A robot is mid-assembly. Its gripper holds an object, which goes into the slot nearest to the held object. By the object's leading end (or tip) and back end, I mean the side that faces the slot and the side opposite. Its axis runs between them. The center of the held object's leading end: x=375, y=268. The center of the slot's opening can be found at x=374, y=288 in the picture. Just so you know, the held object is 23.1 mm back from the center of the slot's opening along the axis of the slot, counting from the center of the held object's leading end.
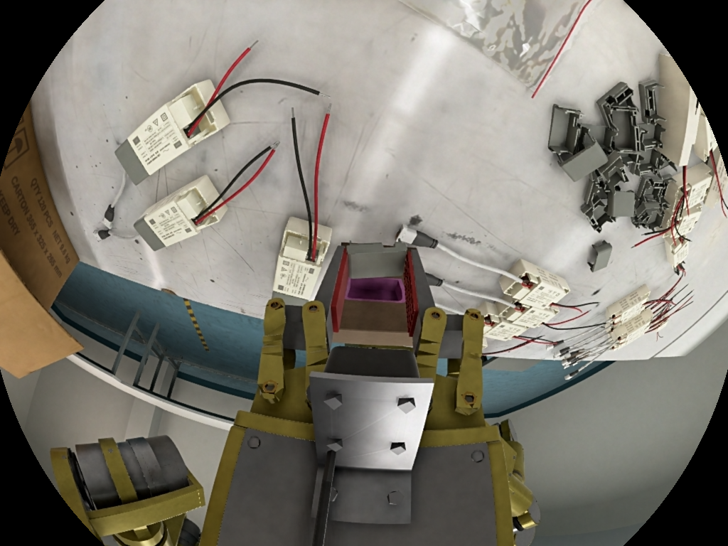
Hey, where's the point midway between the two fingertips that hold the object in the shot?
x=376, y=263
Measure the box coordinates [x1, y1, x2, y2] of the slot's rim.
[346, 277, 402, 300]
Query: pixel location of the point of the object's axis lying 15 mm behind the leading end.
x=375, y=254
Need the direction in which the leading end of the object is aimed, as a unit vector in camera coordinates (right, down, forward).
[0.00, 0.66, 0.75]
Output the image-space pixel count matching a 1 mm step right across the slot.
1.2
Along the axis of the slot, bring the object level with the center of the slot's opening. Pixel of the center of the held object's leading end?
x=372, y=288
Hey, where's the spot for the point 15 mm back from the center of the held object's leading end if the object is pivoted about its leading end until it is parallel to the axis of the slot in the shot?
x=377, y=254
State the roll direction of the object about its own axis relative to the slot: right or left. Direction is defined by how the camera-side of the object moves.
right
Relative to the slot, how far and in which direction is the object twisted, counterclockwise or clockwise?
It's twisted 6° counterclockwise.
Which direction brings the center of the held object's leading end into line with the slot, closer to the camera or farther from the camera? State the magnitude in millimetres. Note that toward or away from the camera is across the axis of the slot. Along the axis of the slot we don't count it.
0.1 mm closer
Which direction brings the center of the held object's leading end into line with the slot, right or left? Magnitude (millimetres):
2.1 mm right
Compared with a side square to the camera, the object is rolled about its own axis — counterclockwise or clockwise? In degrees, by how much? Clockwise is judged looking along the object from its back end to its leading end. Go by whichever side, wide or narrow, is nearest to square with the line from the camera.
8° counterclockwise
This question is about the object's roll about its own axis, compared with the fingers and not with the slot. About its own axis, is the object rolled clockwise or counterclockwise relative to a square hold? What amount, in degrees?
8° counterclockwise
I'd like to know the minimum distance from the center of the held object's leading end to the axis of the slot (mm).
2.1
